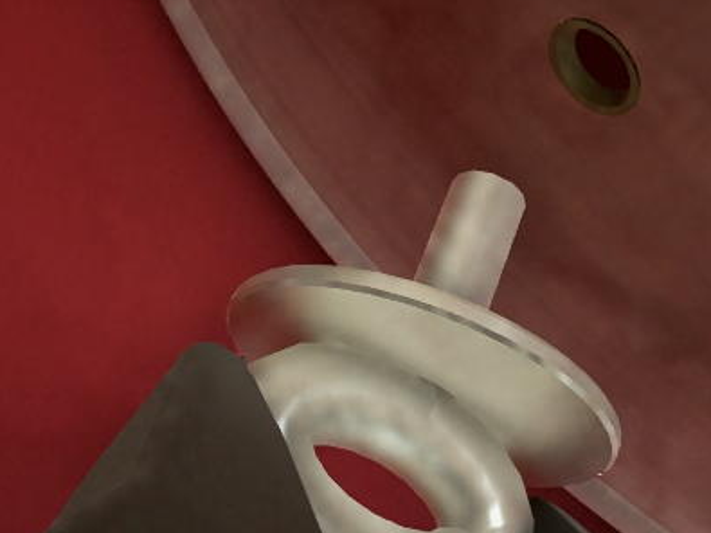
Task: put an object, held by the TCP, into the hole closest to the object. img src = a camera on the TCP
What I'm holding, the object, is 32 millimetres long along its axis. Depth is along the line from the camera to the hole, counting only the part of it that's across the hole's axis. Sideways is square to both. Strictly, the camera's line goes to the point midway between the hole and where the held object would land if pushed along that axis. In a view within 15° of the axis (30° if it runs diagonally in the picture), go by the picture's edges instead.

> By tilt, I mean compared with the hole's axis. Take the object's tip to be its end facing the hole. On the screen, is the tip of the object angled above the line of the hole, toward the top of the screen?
Yes
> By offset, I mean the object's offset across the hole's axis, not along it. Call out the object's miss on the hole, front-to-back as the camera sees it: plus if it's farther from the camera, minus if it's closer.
+6.4 mm
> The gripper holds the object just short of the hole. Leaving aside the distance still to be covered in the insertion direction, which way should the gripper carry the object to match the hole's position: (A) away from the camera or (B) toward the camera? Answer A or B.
B
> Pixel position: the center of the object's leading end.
(488, 193)
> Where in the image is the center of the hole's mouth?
(591, 69)
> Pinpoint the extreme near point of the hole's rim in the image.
(612, 50)
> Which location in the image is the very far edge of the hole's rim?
(571, 87)
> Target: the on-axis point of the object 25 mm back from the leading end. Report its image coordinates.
(368, 511)
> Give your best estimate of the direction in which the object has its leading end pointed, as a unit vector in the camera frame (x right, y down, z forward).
[0.36, -0.81, 0.45]
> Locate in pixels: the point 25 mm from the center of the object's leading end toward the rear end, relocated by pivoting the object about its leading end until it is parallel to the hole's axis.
(230, 416)
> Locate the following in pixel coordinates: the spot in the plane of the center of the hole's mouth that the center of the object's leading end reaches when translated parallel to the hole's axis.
(569, 124)
